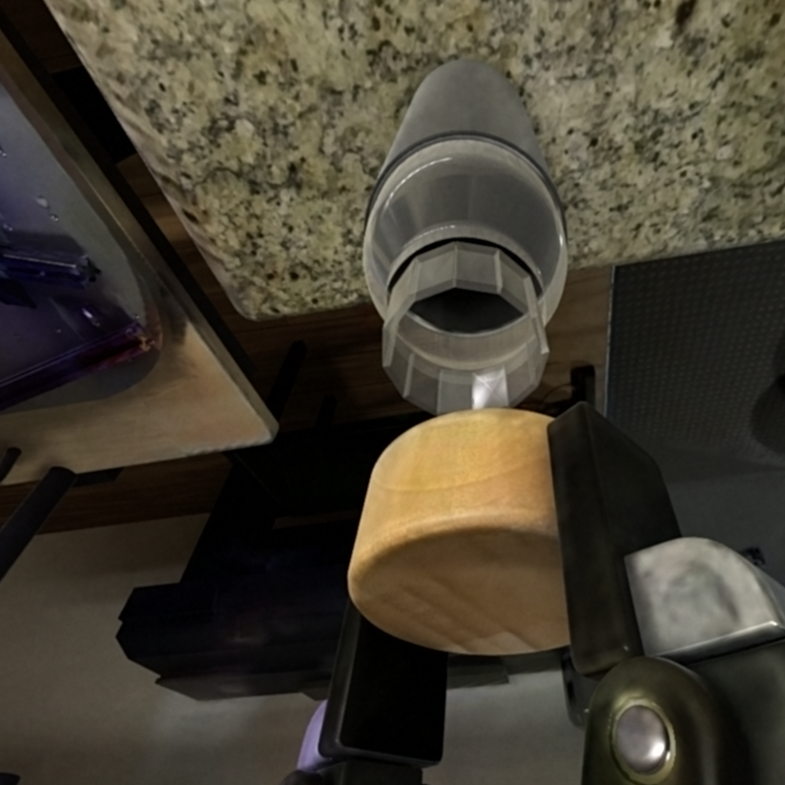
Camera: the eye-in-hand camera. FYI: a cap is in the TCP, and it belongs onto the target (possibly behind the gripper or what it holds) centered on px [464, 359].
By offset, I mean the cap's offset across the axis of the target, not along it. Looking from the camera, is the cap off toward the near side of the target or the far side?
Far side
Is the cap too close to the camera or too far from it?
Too far
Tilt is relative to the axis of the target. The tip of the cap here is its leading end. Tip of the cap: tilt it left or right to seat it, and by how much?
Left by 2°
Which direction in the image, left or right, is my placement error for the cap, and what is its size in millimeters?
Right, 6.0 mm
